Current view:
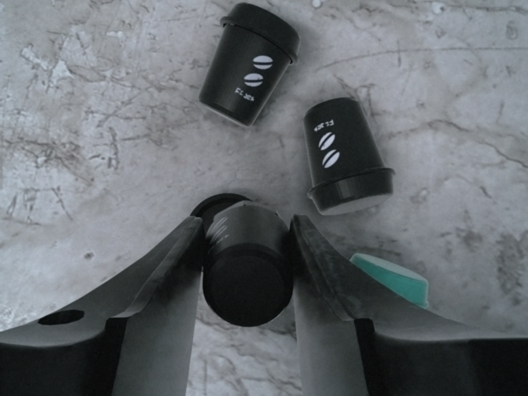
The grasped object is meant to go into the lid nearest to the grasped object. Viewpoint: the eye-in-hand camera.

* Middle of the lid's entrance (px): (227, 236)
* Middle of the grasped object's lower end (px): (248, 240)

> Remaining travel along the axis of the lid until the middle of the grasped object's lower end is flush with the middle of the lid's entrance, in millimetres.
Hard to tell when looking along the axis: roughly 12 to 32 mm. A side view would settle it.
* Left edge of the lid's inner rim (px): (188, 236)

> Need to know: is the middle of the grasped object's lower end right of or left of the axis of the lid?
Right

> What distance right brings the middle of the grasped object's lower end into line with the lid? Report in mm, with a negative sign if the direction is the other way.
-8.8
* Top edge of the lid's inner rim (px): (228, 197)
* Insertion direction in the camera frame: [-0.04, 0.07, 1.00]
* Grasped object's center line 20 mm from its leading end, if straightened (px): (249, 241)
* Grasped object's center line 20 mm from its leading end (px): (248, 260)
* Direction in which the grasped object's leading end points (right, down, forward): [-0.03, -0.24, 0.97]

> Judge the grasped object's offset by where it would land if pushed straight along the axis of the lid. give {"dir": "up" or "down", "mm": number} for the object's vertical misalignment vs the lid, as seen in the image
{"dir": "down", "mm": 1.1}

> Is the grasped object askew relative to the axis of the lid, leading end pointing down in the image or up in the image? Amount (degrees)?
18 degrees up

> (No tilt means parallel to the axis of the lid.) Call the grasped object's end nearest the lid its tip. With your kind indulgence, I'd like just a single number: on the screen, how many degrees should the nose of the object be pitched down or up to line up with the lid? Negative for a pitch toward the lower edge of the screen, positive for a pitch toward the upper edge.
-18°
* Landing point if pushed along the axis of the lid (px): (248, 239)
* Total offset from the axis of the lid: 8.9 mm
